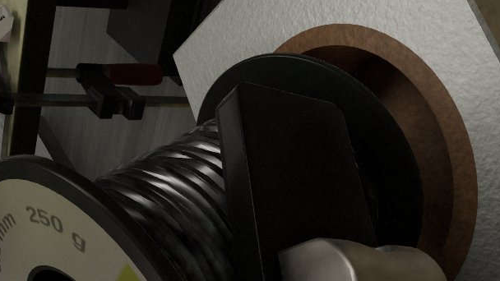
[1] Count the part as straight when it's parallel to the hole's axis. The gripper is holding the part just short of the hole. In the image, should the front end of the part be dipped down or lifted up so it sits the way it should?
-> down
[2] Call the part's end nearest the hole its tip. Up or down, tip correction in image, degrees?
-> Down 16°
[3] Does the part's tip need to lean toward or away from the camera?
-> It needs to lean toward the camera.
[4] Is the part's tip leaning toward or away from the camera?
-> It's leaning away from the camera.
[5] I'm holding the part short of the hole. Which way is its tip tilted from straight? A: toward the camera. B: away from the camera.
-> B
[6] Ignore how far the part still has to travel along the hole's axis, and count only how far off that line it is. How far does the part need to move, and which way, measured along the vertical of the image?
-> 0.8 mm toward the bottom
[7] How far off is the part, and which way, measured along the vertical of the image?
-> 0.8 mm toward the top
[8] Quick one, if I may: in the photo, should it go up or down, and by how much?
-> Down, 0.8 mm
